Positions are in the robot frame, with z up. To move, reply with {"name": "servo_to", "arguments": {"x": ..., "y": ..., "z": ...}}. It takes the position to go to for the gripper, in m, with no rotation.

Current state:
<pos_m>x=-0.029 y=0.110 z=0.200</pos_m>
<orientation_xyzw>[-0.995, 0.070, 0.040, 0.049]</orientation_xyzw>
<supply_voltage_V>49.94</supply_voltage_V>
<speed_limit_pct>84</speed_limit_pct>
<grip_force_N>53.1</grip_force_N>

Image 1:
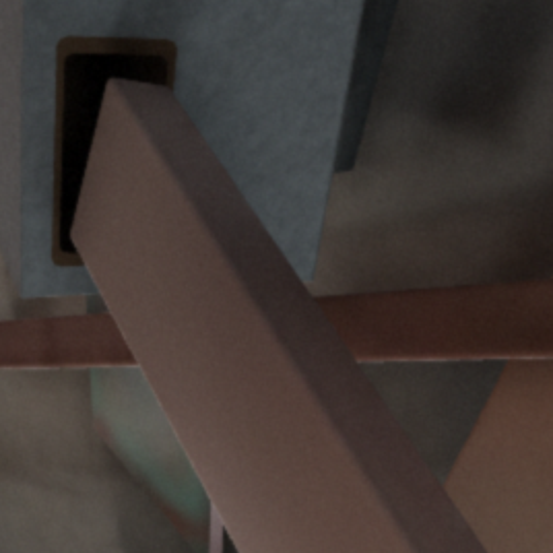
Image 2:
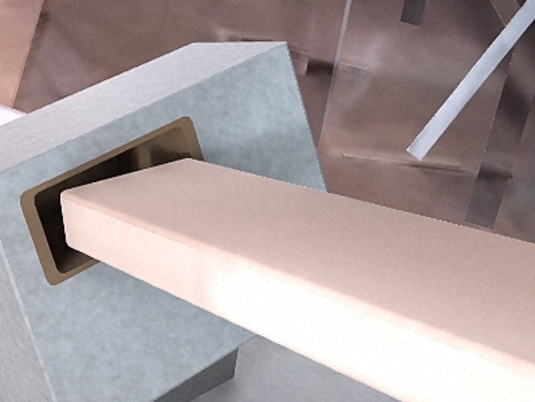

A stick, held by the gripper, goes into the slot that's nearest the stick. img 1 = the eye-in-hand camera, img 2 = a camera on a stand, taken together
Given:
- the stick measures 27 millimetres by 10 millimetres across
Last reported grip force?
53.1 N
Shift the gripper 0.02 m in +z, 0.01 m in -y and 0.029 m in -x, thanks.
{"name": "servo_to", "arguments": {"x": -0.058, "y": 0.100, "z": 0.220}}
